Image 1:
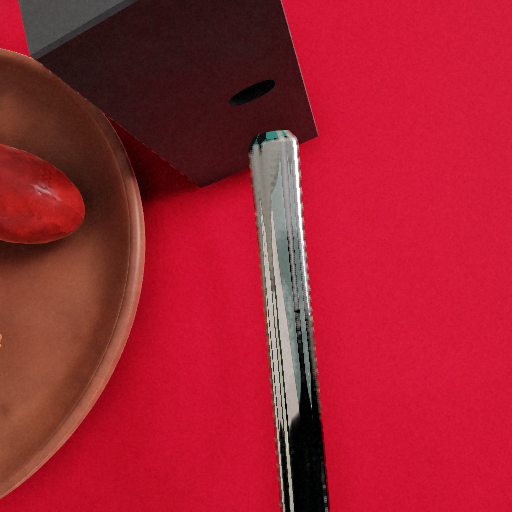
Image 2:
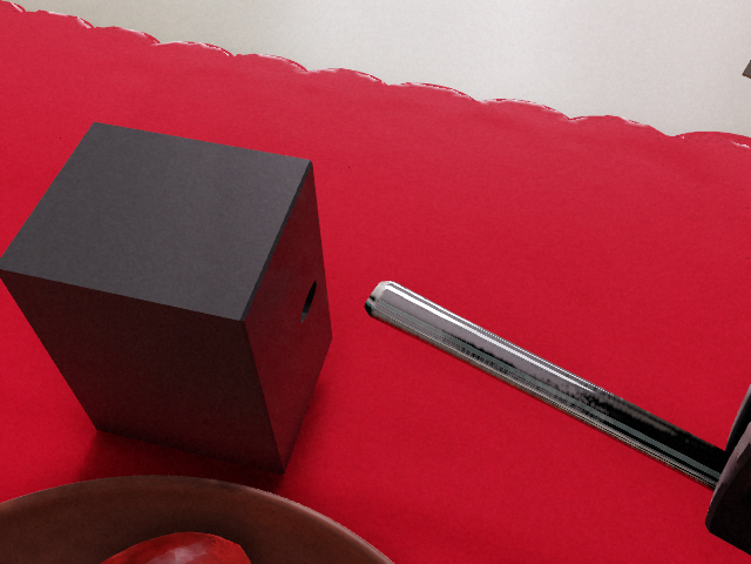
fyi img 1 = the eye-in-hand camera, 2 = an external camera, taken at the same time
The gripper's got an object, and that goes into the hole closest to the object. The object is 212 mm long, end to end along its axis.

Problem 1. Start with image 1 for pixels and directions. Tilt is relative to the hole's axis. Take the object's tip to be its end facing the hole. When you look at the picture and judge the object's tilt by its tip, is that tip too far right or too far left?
The tip is too far right.
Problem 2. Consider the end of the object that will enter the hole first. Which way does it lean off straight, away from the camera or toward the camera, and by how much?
Toward the camera, 6°
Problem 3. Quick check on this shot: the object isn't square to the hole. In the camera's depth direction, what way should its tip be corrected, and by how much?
Away from the camera, 6°
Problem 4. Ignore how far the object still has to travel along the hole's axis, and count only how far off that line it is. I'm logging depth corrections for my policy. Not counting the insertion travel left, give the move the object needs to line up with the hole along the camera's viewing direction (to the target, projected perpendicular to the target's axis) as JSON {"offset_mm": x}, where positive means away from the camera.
{"offset_mm": 6}
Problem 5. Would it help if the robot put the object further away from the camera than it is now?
Yes
